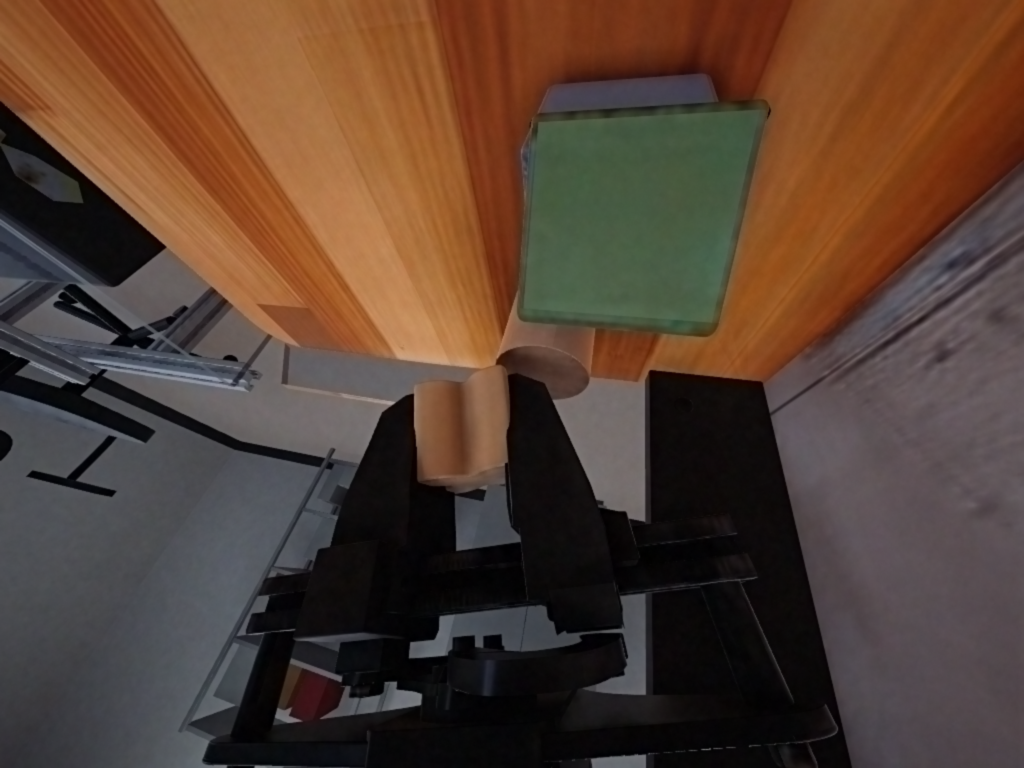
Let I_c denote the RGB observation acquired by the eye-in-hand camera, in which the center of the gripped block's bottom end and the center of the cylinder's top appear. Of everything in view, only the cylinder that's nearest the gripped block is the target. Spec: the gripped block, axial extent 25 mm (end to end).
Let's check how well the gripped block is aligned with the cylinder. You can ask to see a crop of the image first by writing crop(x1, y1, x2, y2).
crop(240, 150, 600, 510)
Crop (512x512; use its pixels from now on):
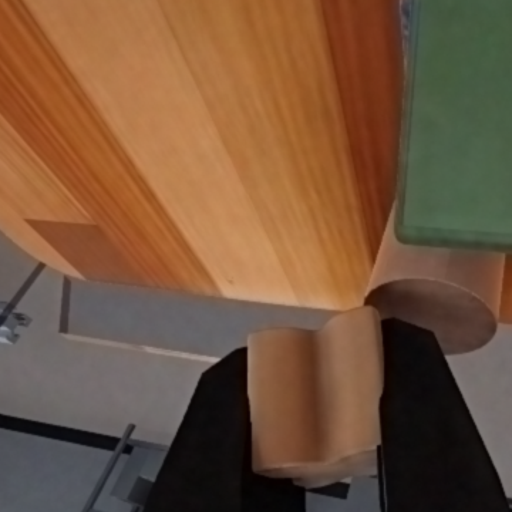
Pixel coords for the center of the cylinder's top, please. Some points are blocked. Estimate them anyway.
(428, 321)
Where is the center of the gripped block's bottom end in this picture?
(330, 344)
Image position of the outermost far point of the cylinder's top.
(414, 352)
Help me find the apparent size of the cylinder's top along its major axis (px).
137
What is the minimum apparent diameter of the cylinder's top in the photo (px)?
75
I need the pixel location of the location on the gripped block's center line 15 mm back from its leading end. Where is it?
(336, 416)
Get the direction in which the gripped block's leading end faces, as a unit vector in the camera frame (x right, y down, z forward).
[-0.12, -0.88, 0.45]
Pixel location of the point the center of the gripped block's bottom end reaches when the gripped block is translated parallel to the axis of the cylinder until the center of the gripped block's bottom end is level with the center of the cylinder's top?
(344, 302)
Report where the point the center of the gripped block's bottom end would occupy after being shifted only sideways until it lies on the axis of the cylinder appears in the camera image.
(419, 365)
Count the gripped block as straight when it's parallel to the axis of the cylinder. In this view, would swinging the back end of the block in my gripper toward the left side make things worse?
No
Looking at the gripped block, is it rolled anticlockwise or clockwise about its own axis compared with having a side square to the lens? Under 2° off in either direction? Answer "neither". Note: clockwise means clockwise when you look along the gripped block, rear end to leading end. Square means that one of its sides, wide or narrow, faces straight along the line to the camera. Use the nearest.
Anticlockwise
